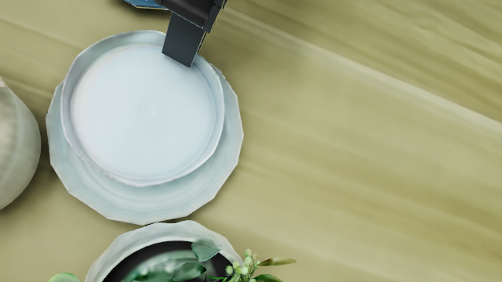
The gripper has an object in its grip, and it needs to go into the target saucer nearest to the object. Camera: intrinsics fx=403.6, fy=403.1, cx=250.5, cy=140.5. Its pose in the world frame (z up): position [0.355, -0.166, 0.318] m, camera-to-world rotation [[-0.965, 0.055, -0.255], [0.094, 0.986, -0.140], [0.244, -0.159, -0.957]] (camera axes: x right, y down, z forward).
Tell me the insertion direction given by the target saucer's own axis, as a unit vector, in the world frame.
[0.00, 0.00, -1.00]
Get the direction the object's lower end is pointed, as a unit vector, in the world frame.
[0.02, -0.01, -1.00]
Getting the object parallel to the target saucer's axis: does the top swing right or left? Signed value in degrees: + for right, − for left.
-1
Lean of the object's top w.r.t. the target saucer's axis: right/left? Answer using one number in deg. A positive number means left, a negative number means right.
-1
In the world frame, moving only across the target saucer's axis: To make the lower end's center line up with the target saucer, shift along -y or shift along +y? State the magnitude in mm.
+y, 11.8 mm
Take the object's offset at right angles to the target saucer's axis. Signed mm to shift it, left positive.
-3.3 mm
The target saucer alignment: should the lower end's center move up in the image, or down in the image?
Down
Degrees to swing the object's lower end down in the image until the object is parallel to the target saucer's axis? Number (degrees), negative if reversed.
0
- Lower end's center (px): (146,111)
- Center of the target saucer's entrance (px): (150,127)
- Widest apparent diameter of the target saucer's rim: 193 px
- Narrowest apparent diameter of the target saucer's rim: 181 px
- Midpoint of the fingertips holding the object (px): (181,49)
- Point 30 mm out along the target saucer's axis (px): (150,118)
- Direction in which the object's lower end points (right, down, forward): [-0.26, 0.15, 0.95]
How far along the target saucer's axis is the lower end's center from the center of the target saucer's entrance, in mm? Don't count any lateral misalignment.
Hard to tell from nearly end-on: roughly 0 to 27 mm. A look from the side would help.
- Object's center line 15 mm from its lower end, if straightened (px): (146,106)
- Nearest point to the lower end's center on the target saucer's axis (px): (150,126)
